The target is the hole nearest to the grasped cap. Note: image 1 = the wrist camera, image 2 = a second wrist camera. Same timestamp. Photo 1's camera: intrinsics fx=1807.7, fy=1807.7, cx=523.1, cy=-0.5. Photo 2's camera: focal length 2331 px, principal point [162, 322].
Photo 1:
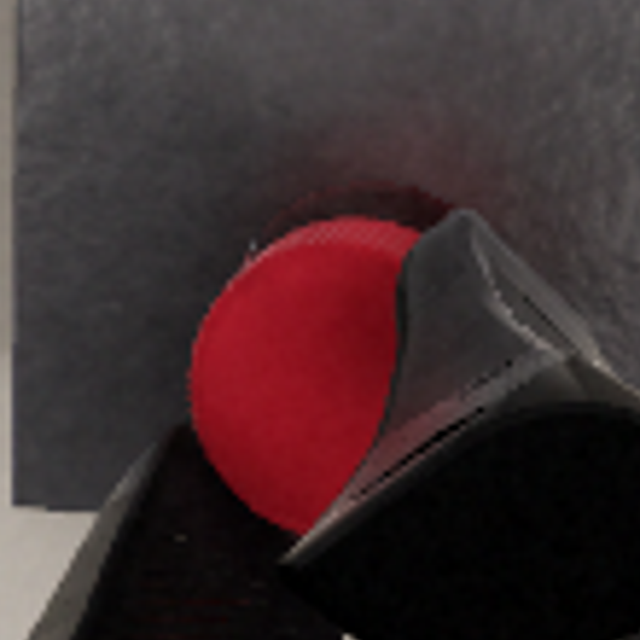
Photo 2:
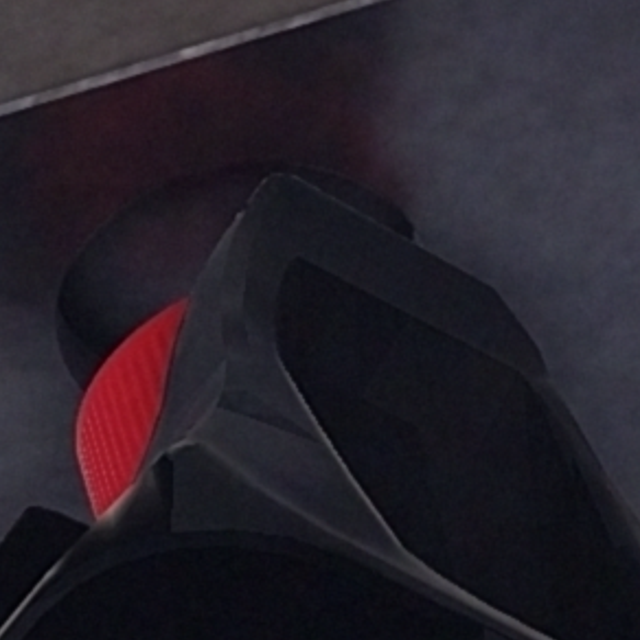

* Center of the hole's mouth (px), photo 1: [374, 317]
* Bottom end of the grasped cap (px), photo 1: [359, 362]
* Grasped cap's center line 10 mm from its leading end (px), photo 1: [337, 392]
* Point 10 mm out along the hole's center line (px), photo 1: [363, 352]
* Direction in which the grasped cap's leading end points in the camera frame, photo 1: [0.13, -0.09, 0.99]
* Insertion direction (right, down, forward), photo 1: [0.04, -0.19, 0.98]
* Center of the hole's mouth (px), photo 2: [243, 309]
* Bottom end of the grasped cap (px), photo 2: [265, 405]
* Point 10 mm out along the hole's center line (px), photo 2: [261, 393]
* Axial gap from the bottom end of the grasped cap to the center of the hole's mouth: 12 mm
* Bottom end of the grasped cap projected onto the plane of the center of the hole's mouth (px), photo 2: [244, 305]
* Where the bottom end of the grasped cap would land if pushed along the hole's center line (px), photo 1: [373, 320]

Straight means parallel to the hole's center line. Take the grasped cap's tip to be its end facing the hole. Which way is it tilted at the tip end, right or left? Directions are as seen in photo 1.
right

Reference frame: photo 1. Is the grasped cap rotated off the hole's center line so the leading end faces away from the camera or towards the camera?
Away
